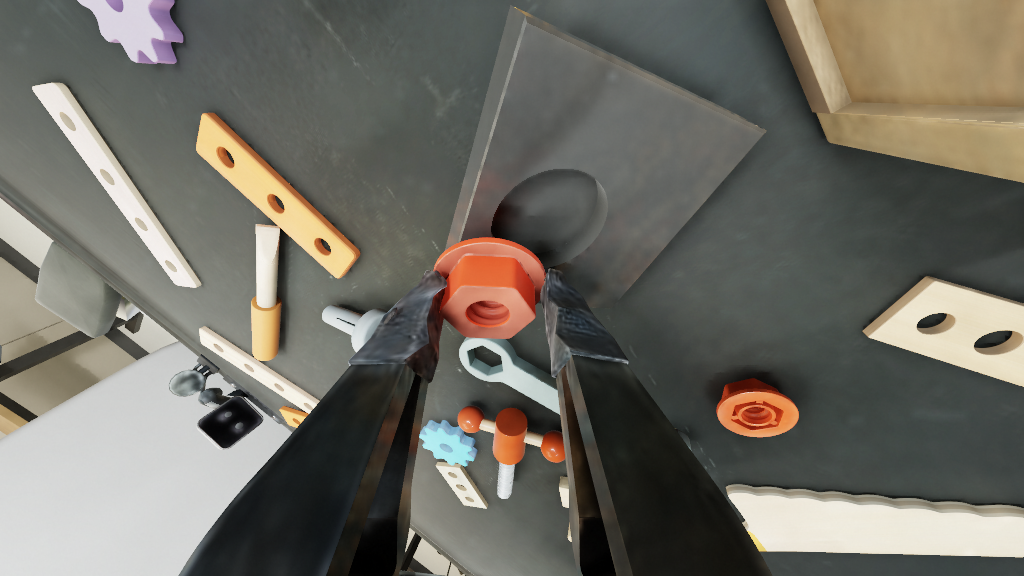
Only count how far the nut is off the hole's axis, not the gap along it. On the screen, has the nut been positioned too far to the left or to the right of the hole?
It has been positioned too far to the left.

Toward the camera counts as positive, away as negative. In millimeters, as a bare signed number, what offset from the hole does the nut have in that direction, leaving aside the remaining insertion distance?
-4.1

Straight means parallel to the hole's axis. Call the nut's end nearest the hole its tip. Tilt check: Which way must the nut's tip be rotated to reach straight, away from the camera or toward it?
The tip must be rotated 3.3° toward the camera.

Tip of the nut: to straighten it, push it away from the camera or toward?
Toward

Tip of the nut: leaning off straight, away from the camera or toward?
Away

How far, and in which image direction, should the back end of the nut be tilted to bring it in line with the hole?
11.7° to the right
